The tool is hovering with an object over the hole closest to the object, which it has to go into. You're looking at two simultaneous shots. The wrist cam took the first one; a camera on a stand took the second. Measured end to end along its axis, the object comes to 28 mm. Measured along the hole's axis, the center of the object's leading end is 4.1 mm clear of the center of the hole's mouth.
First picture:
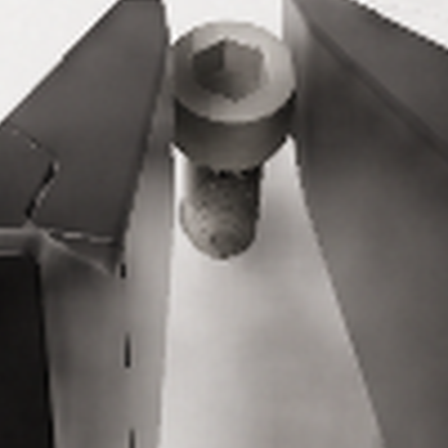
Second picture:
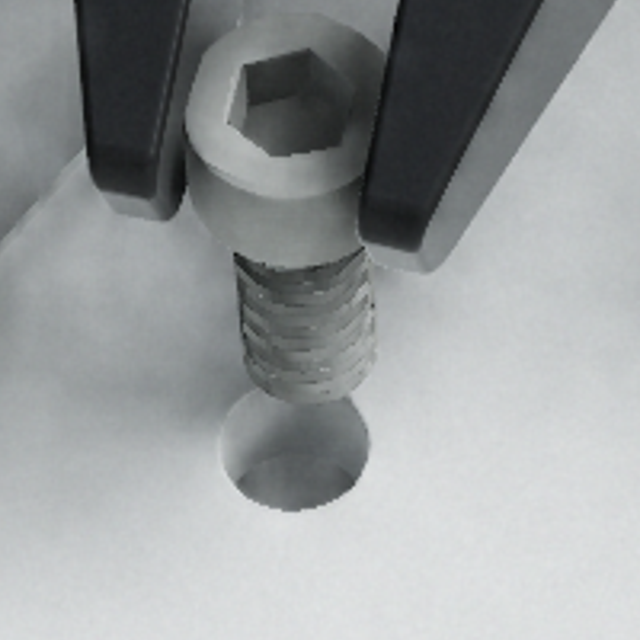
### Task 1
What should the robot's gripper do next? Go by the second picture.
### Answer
Shift the object 1 mm left and 4 mm toward the camera. Then push it straight in.
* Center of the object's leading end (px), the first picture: [219, 226]
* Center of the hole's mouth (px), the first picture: [216, 214]
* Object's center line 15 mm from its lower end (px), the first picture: [225, 149]
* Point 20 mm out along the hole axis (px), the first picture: [218, 112]
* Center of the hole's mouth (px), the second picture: [294, 444]
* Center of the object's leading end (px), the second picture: [310, 351]
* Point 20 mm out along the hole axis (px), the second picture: [288, 273]
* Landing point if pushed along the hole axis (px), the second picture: [312, 385]
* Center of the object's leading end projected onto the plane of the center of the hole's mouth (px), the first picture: [219, 245]
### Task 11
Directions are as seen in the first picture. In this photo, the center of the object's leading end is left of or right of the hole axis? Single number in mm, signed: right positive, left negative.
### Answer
0
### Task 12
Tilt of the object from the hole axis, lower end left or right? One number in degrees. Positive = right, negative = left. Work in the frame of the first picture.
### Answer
-1.2
